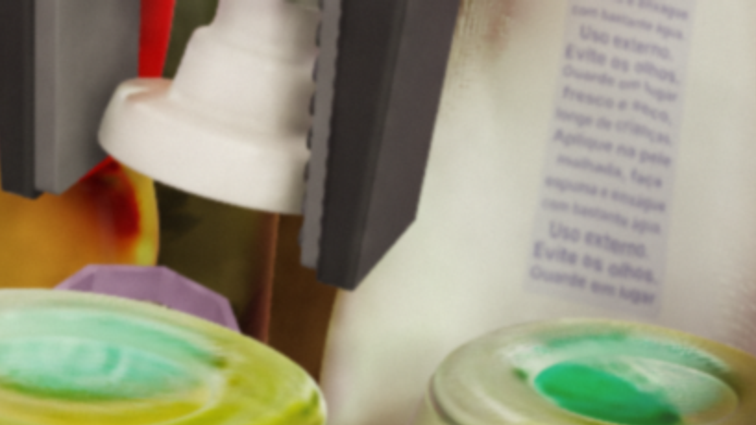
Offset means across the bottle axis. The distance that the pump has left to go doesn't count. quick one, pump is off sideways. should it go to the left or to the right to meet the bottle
to the left

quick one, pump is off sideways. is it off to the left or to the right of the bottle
to the right

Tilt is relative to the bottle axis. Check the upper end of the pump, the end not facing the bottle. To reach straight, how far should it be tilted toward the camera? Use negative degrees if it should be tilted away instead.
17°

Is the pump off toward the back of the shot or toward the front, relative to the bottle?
Toward the back

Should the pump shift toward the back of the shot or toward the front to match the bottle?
Toward the front

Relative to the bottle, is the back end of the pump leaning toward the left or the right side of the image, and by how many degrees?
Toward the right side, 2 degrees

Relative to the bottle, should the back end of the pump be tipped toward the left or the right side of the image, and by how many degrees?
Toward the left side, 2 degrees
